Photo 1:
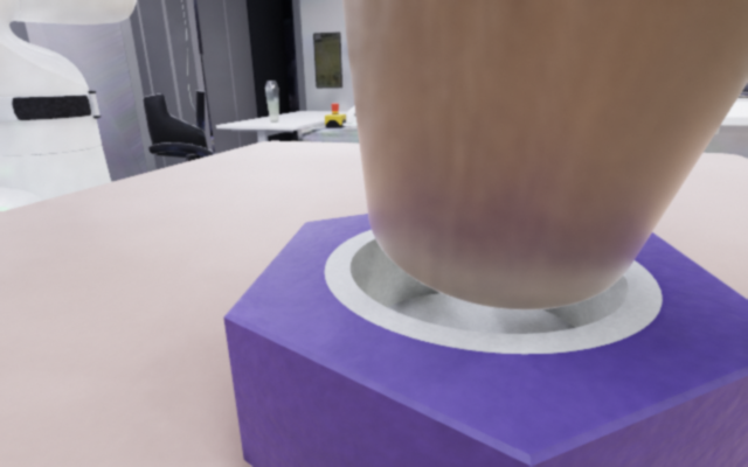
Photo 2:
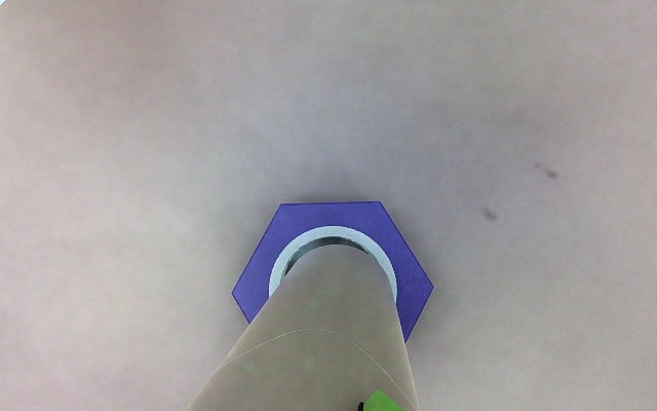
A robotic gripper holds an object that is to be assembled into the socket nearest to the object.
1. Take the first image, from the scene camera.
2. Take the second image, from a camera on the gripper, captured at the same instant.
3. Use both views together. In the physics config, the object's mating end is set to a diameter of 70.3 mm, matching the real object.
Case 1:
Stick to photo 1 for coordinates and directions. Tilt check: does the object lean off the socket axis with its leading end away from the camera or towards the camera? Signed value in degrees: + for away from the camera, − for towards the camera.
21
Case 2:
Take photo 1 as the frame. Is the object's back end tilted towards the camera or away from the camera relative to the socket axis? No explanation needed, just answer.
Towards
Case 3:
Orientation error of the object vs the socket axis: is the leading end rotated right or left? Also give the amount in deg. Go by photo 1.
5 deg left
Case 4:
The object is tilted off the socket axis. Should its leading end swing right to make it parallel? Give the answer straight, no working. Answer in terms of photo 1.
Yes
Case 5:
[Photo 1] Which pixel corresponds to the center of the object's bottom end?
(494, 215)
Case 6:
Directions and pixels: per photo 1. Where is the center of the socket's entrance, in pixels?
(480, 263)
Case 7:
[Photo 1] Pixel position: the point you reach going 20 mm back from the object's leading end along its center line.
(508, 149)
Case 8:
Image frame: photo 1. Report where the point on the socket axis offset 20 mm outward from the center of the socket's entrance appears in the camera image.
(485, 192)
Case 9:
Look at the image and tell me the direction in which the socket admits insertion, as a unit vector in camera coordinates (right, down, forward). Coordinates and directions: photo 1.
[0.01, 0.94, 0.33]
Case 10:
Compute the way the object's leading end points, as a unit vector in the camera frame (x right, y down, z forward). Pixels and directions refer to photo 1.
[0.02, 0.76, 0.65]
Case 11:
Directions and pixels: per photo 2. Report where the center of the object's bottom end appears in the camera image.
(338, 293)
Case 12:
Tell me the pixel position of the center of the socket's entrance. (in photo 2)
(333, 290)
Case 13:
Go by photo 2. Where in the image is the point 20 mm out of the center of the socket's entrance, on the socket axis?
(333, 294)
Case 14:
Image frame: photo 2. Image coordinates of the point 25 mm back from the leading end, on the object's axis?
(334, 314)
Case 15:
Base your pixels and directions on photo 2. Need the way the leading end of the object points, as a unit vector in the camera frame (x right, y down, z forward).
[0.12, -0.25, 0.96]
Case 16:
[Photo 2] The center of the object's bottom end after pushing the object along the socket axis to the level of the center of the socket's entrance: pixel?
(337, 291)
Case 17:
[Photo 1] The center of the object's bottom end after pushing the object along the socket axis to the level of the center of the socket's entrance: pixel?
(491, 262)
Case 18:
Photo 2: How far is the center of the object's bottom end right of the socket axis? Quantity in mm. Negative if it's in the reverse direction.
3.0
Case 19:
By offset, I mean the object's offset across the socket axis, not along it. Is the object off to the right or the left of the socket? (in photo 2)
It's off to the right.
